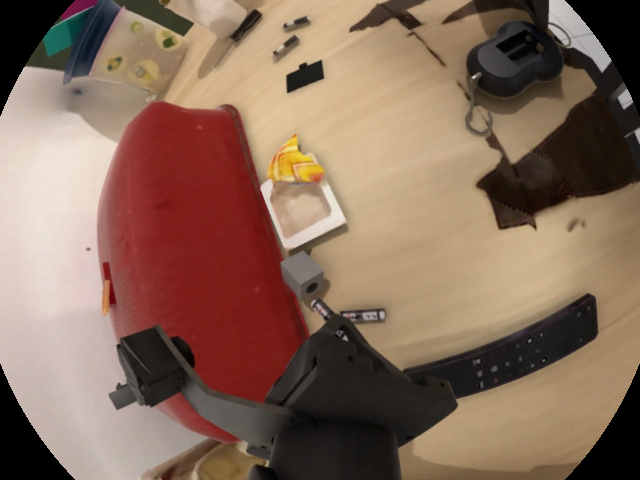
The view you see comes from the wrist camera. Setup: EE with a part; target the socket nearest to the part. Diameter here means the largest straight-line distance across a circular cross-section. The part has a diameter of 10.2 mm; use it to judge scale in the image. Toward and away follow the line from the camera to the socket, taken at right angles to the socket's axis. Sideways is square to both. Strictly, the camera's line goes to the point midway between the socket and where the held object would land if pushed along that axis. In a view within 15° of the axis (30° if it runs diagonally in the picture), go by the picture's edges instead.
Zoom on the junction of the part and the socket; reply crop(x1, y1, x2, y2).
crop(260, 250, 360, 350)
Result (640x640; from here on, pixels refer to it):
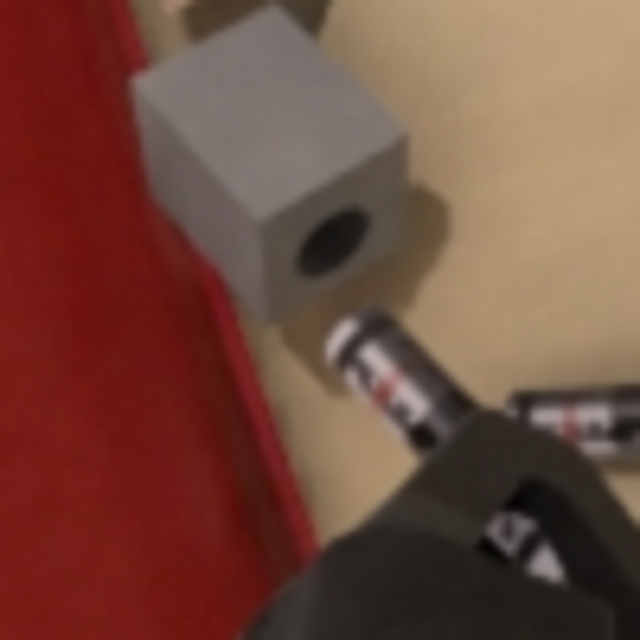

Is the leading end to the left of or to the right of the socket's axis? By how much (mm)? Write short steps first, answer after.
Leading end at (349, 326), socket at (333, 243)
Gap along the axis ≈ 12.2 mm
Pushed straight in, it lands at (294, 266)
Its miss has a component of 44.1 px to the left
Scale that way ≈ 7.42 px/mm
Offset = 44.1 / 7.42 = 5.9 mm
Answer: 5.9 mm left

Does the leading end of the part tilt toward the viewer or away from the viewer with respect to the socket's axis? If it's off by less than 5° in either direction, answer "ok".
ok

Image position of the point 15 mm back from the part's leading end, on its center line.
(423, 404)

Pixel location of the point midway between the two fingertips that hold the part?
(497, 466)

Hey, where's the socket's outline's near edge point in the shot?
(317, 225)

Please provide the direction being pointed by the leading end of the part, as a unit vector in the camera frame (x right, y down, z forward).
[-0.62, -0.53, 0.58]

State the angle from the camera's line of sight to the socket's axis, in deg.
61

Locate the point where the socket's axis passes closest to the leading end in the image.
(389, 301)
